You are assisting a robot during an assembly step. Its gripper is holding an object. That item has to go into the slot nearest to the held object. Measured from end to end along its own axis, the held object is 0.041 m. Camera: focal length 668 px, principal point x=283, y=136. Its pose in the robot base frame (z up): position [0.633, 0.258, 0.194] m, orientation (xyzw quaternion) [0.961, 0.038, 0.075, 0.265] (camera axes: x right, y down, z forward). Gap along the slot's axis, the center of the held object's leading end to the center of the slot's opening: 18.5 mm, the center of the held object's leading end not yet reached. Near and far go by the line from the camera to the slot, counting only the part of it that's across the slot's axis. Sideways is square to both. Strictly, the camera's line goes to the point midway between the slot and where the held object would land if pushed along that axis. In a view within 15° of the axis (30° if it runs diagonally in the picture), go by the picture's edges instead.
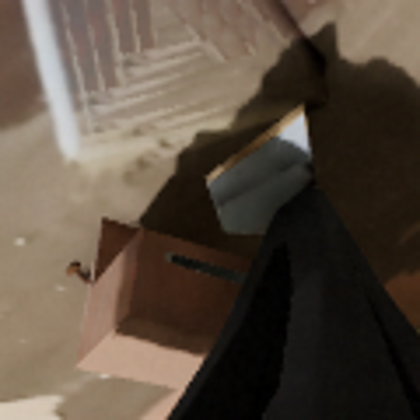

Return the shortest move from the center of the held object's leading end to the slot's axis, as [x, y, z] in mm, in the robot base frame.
[3.3, -1.9, 0.9]
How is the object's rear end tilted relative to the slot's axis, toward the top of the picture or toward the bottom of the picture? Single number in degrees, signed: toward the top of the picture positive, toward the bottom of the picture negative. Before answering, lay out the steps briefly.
Leading end at x=236, y=233
30 mm back along its center line: x=280, y=145
If it were straight, that would be at x=300, y=173
The difference has a component of 33.8 px toward the top of the picture
At about 4.57 px/mm, that's 33.8 / 4.57 = 7.4 mm
Its rear end leans asin(7.4 / 30) = 14° that way, so its leading end points toward the bottom of the picture
Answer: 14
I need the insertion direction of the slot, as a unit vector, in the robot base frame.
[-0.38, -0.85, -0.36]
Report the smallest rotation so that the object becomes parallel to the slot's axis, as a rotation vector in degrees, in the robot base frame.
[12, -2, -9]
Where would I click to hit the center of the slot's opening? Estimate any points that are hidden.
x=216, y=271
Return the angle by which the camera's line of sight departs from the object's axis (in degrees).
45°
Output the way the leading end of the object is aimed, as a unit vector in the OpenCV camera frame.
[-0.37, 0.73, 0.58]
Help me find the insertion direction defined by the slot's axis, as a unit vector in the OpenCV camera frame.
[-0.51, 0.53, 0.67]
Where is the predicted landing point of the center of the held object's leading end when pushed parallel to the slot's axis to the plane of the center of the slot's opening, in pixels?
x=203, y=263
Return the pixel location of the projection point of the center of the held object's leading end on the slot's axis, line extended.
x=249, y=241
